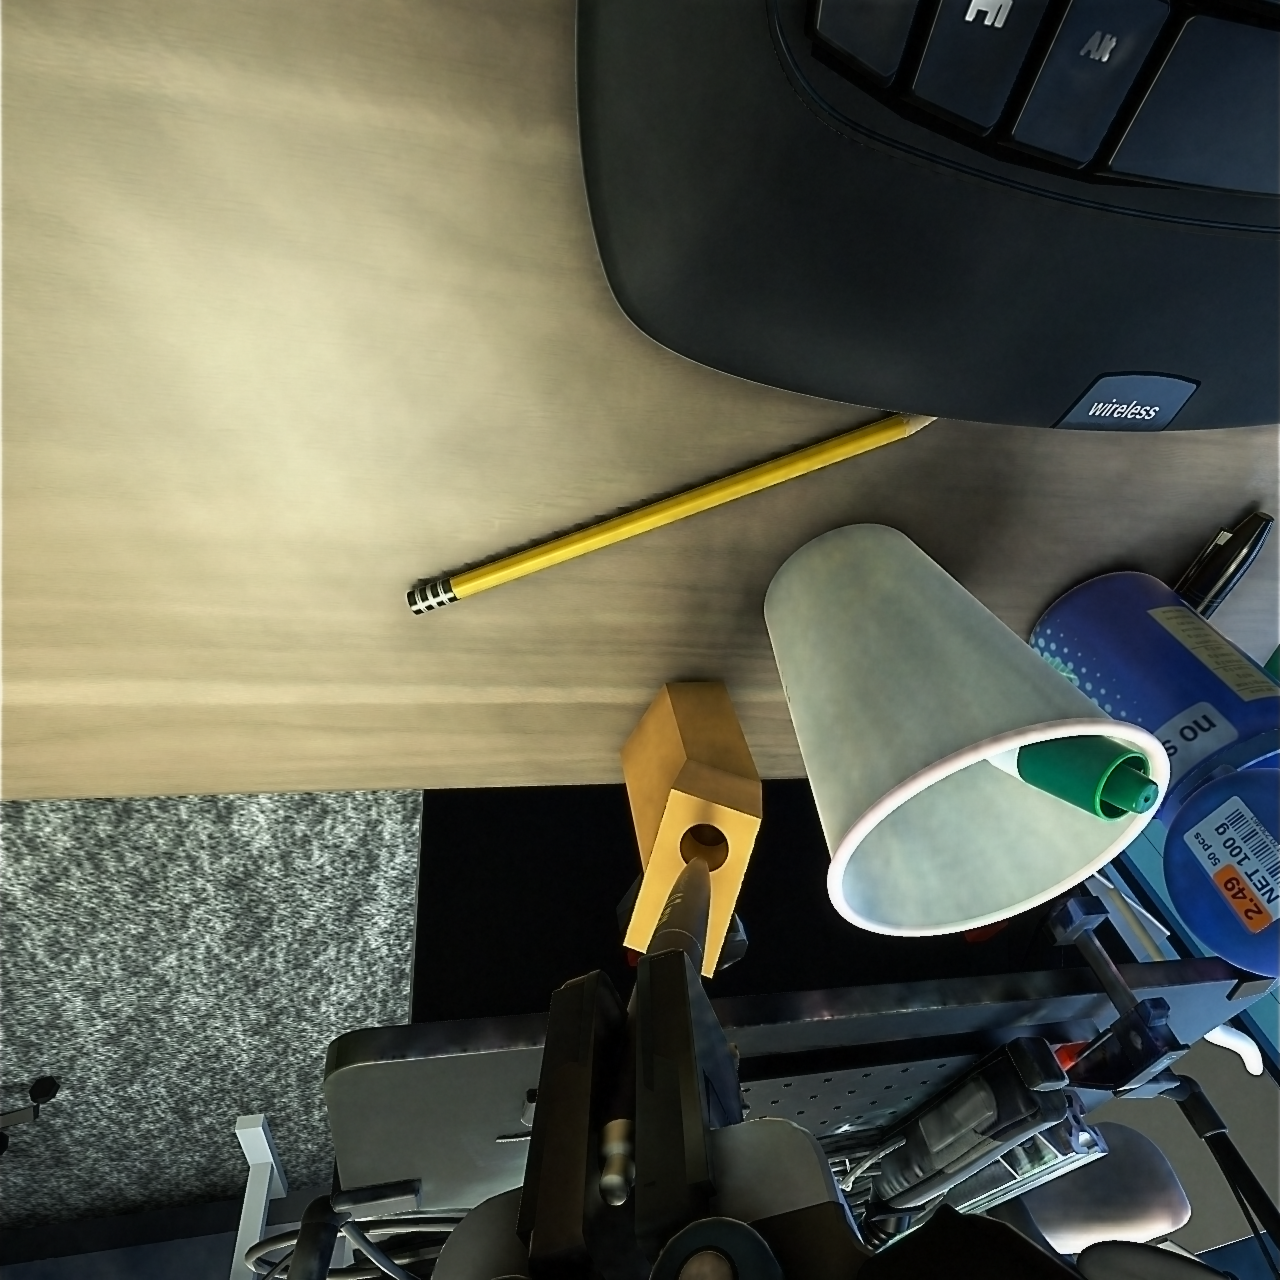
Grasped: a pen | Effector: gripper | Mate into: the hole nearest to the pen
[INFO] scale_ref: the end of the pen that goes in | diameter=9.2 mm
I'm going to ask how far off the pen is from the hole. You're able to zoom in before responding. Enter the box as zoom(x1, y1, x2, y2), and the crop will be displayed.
zoom(620, 810, 780, 970)
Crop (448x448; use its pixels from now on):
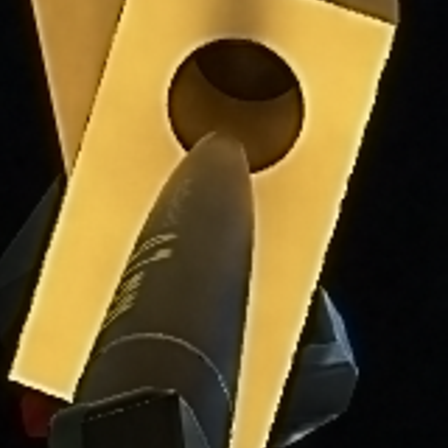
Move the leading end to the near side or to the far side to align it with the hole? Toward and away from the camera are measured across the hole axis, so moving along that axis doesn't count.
near side
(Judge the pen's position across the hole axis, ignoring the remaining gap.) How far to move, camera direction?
5 mm toward the camera.
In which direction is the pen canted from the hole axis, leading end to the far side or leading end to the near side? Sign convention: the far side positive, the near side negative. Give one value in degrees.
4
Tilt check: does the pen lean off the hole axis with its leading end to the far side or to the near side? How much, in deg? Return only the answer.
4° to the far side
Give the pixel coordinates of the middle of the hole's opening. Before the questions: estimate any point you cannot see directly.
(235, 106)
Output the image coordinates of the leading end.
(219, 157)
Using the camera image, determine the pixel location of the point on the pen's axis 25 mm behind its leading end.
(201, 226)
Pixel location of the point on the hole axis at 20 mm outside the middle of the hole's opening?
(219, 169)
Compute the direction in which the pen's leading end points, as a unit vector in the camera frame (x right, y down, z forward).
[0.14, 0.05, 0.99]
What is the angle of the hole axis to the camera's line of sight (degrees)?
17
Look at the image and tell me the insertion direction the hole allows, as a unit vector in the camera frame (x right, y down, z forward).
[0.15, -0.01, 0.99]
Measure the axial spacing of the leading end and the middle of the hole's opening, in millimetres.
1
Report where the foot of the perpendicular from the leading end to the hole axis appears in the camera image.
(234, 110)
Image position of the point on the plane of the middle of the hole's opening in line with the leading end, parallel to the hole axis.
(220, 153)
